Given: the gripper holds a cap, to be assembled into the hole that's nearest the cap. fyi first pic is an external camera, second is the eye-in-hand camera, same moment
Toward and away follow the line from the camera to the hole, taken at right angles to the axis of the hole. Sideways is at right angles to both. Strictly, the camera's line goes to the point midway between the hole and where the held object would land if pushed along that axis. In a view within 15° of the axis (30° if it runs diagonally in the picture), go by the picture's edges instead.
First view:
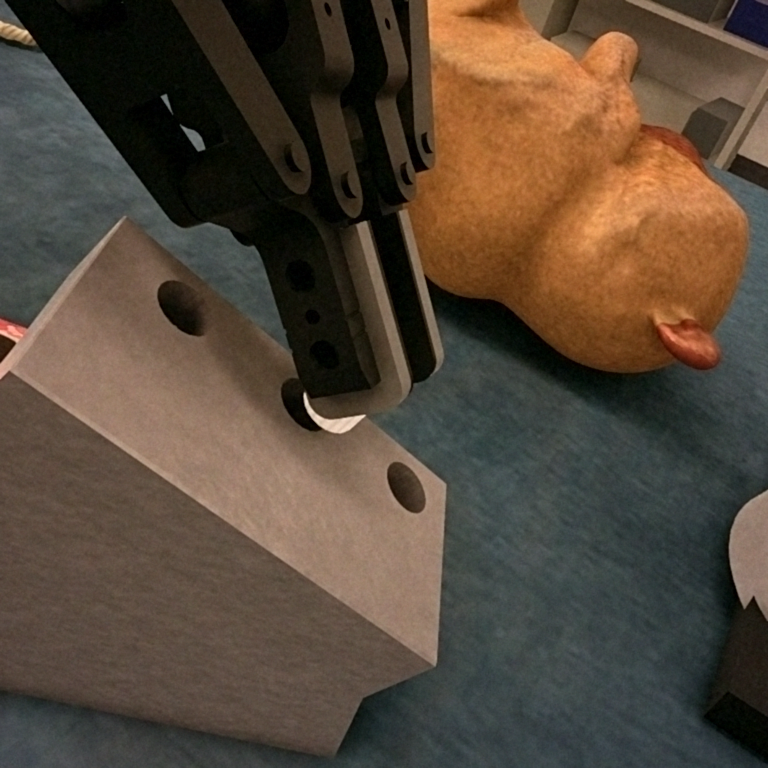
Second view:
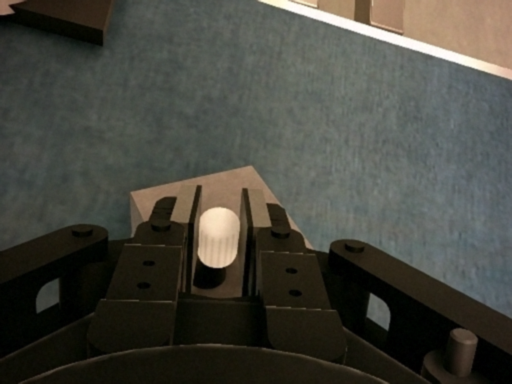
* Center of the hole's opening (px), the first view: (304, 404)
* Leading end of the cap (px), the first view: (324, 411)
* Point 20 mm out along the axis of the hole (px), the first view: (364, 361)
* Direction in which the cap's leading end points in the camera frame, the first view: [-0.64, 0.59, 0.49]
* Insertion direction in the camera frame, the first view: [-0.72, 0.49, 0.49]
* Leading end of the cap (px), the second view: (216, 253)
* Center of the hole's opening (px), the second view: (205, 272)
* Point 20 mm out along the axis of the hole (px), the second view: (208, 232)
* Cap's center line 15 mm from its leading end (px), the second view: (219, 227)
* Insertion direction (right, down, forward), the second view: [-0.11, 0.75, 0.65]
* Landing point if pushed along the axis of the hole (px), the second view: (215, 264)
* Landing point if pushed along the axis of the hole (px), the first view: (307, 423)
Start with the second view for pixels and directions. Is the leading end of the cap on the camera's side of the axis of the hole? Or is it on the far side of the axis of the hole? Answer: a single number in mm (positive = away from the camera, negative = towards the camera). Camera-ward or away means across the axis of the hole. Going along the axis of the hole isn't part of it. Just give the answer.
4.1
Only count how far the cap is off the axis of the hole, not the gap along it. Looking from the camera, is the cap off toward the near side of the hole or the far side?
Far side
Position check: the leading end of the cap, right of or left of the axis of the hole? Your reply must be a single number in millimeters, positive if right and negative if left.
3.3
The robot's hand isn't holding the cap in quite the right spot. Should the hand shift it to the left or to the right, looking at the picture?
It should shift it to the left.
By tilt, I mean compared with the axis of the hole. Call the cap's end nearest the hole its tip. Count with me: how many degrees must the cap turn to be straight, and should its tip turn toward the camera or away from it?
7 degrees, toward the camera.
